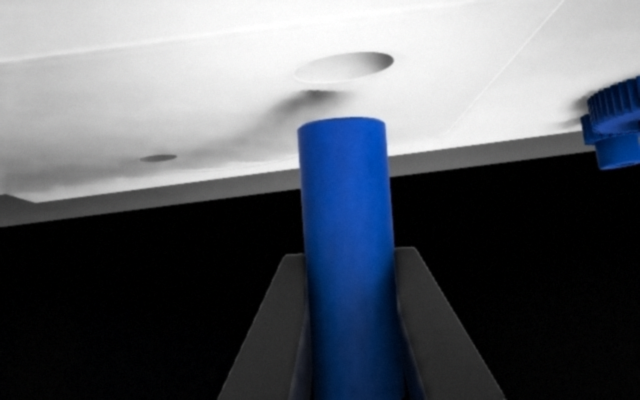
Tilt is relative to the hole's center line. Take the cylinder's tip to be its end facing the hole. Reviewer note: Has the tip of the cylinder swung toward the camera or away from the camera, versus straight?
The tip has swung 2° toward the camera.

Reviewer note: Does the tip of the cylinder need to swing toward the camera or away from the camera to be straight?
The tip needs to swing 2° away from the camera.

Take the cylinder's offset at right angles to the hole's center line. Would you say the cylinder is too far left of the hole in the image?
Yes

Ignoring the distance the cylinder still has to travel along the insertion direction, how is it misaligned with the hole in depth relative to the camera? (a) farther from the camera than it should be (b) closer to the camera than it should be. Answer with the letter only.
a

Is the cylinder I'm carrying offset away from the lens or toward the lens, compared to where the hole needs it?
It's offset away from the lens.

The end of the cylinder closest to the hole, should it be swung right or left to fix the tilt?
It should be swung left.

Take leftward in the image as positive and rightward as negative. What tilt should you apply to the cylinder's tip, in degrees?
4°
